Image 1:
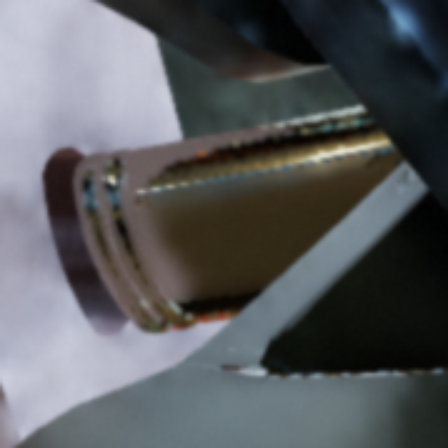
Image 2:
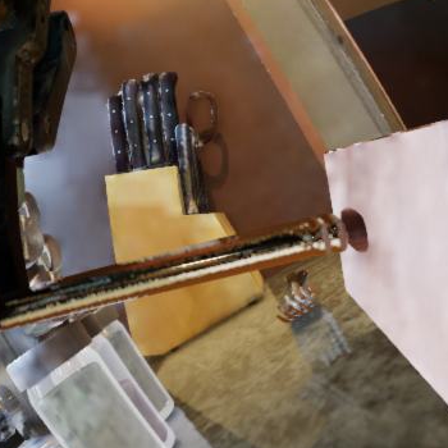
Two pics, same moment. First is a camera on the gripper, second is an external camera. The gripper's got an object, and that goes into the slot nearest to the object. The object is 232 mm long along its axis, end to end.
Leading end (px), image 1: (109, 247)
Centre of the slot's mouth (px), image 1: (89, 243)
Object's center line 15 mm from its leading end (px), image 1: (211, 230)
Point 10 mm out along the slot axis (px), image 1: (156, 244)
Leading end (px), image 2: (337, 230)
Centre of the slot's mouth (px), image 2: (353, 229)
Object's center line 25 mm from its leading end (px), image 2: (225, 256)
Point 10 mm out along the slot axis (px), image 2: (309, 238)
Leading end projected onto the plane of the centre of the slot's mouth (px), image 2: (352, 227)
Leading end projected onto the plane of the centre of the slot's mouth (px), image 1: (87, 246)

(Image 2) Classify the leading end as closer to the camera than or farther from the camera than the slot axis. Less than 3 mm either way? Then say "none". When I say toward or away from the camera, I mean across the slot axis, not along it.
none

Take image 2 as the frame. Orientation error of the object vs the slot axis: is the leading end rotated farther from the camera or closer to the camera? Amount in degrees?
7.8 deg farther

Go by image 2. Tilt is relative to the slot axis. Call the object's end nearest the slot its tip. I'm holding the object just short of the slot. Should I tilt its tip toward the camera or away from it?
Toward the camera.

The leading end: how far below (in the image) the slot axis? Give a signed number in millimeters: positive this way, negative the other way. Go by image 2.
-0.4

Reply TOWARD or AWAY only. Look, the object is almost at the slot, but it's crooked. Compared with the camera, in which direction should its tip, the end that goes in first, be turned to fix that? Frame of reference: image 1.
TOWARD

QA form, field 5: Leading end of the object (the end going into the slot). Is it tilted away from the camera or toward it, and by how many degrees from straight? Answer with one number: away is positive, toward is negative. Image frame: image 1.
3.1°
